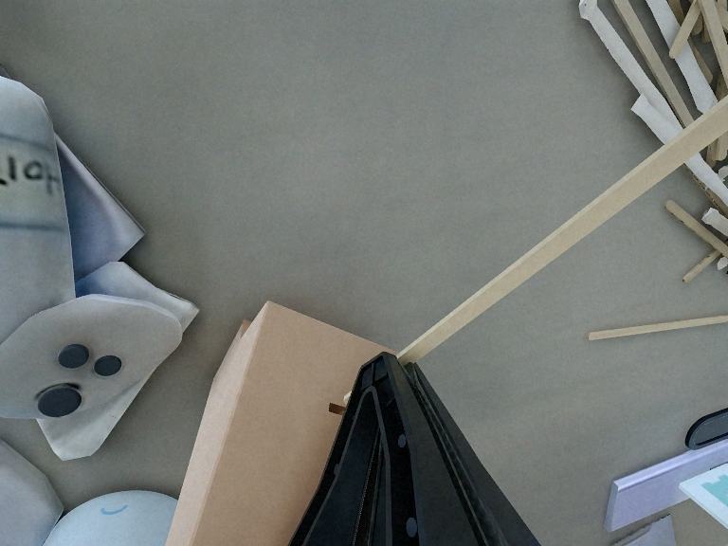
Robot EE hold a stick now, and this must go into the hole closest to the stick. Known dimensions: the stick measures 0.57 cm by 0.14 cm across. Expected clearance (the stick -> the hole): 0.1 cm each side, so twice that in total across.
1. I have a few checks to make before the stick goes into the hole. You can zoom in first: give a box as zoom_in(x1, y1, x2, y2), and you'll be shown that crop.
zoom_in(270, 370, 370, 470)
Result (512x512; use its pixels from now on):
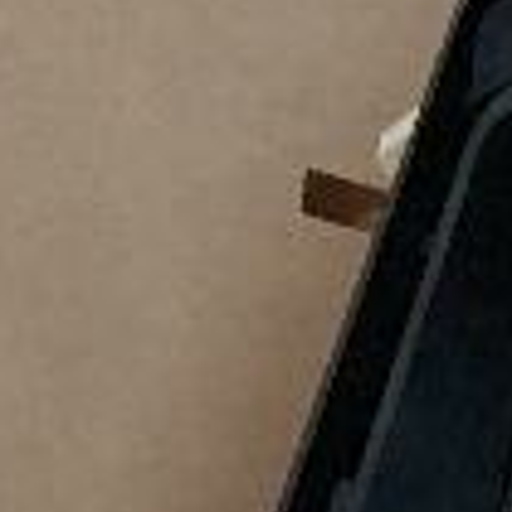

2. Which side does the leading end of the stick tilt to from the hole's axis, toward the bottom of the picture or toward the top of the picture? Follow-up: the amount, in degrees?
down, 4 deg

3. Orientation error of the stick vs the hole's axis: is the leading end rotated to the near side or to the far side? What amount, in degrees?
near side, 10 deg

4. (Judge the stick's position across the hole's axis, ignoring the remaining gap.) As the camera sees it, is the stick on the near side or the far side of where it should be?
the near side

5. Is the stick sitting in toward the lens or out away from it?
in

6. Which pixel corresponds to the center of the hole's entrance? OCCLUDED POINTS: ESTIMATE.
(349, 203)

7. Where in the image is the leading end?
(396, 171)

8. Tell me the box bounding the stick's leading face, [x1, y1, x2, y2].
[367, 152, 425, 191]

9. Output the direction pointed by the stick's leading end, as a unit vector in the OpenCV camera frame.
[-0.61, 0.63, 0.47]

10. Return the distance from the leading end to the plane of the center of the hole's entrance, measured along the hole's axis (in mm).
11.1 mm

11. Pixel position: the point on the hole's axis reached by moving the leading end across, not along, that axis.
(428, 154)

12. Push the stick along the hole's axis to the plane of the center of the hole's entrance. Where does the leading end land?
(318, 220)
